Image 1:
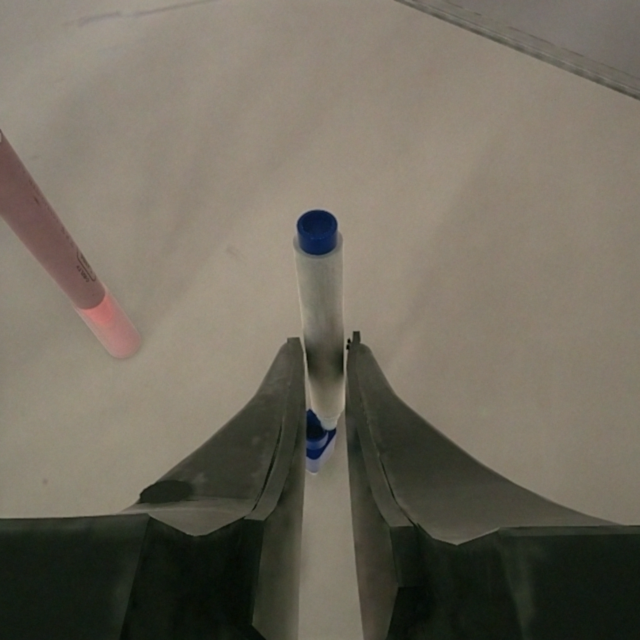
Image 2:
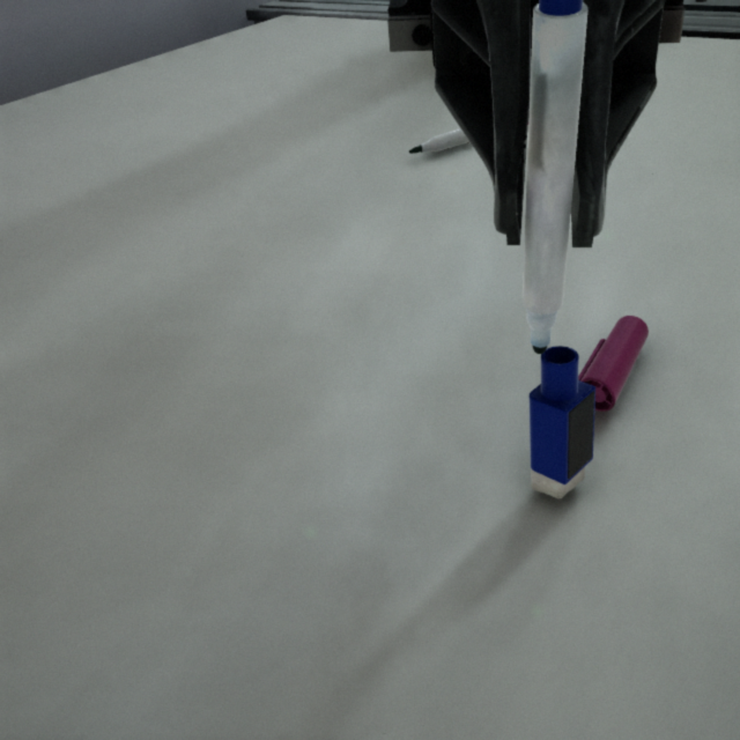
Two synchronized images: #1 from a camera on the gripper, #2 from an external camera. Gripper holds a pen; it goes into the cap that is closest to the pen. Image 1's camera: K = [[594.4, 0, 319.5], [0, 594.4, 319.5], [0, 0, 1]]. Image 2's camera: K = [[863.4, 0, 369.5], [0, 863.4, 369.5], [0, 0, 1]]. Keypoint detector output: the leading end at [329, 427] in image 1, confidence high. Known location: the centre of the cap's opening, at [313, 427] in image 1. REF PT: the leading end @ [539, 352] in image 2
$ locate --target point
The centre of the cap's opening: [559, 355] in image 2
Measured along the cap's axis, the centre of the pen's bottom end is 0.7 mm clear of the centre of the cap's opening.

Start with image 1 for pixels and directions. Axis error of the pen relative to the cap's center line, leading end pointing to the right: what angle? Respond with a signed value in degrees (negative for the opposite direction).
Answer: 3
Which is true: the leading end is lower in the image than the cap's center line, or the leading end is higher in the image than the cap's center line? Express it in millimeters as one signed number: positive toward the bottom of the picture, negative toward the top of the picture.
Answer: 0
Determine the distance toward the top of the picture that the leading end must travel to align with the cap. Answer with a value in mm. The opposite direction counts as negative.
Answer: 0
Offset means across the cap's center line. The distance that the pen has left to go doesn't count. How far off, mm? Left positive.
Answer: -5 mm
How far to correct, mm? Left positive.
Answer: 5 mm
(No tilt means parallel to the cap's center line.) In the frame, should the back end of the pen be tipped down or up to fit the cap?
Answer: down
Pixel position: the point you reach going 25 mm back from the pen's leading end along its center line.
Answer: [326, 387]
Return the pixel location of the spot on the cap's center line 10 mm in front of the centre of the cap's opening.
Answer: [313, 417]
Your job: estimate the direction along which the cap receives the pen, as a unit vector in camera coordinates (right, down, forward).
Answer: [-0.01, 0.42, 0.91]
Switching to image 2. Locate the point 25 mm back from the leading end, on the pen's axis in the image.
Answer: [544, 268]
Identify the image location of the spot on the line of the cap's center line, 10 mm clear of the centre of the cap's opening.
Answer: [560, 319]
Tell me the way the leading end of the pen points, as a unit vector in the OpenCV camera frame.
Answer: [0.09, 0.73, 0.68]
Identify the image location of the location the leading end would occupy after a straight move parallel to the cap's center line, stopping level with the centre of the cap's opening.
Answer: [539, 354]
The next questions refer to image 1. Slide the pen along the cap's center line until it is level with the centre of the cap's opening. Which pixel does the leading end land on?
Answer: [329, 428]
